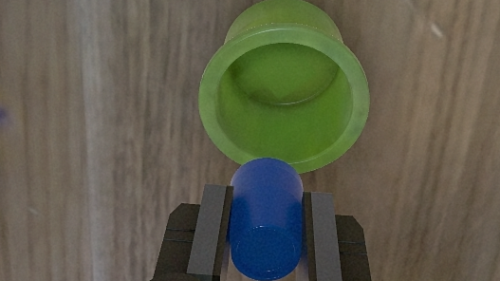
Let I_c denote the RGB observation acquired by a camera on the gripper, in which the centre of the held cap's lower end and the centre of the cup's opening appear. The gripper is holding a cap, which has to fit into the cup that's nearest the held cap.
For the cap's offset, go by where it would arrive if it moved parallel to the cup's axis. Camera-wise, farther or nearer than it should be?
Nearer
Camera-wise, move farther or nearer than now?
Farther
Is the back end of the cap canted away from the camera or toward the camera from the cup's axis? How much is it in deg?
Toward, 4.7°
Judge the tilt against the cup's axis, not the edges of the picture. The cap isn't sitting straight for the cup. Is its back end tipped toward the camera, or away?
Toward
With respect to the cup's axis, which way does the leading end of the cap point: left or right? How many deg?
Left, 0.5°
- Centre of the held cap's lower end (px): (266, 188)
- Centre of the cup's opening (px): (284, 105)
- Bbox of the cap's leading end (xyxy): [230, 156, 302, 218]
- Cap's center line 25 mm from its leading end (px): (265, 247)
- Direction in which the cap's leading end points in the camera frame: [0.00, -0.49, 0.87]
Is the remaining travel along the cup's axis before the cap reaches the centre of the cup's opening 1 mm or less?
No
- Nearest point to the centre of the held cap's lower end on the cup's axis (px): (284, 197)
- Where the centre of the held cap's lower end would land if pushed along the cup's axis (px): (268, 98)
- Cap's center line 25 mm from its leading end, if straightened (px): (264, 254)
